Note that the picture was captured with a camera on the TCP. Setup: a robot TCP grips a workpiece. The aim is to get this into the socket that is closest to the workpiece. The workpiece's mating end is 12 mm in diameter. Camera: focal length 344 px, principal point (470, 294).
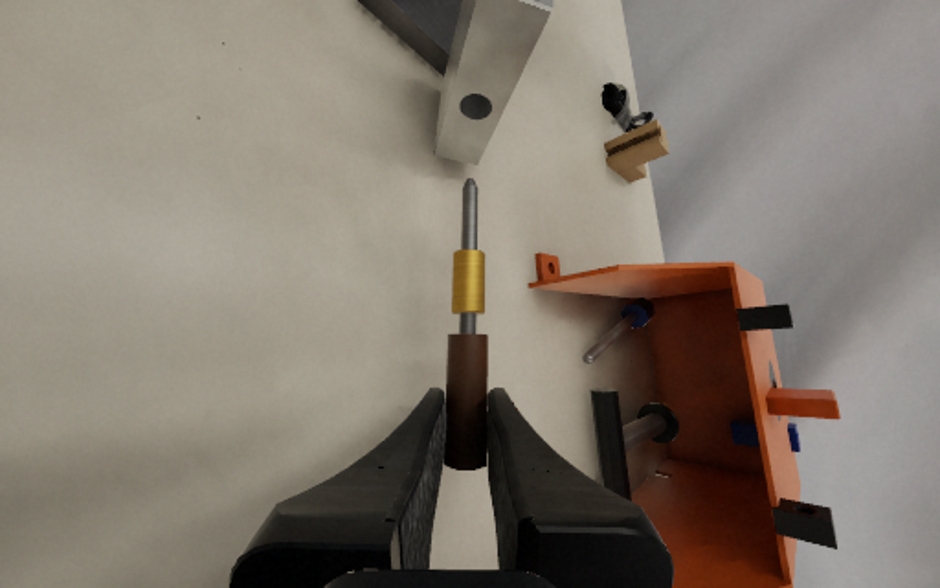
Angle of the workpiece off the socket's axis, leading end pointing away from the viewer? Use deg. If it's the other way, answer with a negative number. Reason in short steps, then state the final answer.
If it were straight, the workpiece would be seen about 56° from end-on
It's seen about 62° from end-on
Its tail end leans 62 - 56 = 6° away from the viewer, so its leading end points toward the viewer
Answer: -6
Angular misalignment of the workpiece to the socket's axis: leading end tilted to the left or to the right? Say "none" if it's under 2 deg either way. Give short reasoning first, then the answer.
Leading end at (470, 179)
50 mm back along its center line: (468, 309)
If it were straight, that would be at (460, 306)
The difference has a component of 8.3 px to the right
At about 2.84 px/mm, that's 8.3 / 2.84 = 2.9 mm
Its tail end leans asin(2.9 / 50) = 3° that way, so its leading end points to the left
Answer: left
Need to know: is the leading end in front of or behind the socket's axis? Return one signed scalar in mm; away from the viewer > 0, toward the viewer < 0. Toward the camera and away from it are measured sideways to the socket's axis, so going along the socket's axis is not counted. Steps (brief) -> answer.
Leading end at (470, 179), socket at (475, 107)
Gap along the axis ≈ 34.1 mm
Pushed straight in, it lands at (476, 107)
Its miss has a component of 0.1 px away from the viewer
Scale that way ≈ 1.94 px/mm
Offset = 0.1 / 1.94 = 0.1 mm
Answer: 0.1
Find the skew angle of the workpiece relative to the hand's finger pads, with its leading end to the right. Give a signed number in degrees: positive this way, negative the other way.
0
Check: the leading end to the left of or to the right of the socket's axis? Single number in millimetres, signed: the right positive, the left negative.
0.1
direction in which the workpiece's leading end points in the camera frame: [0.02, -0.99, 0.16]
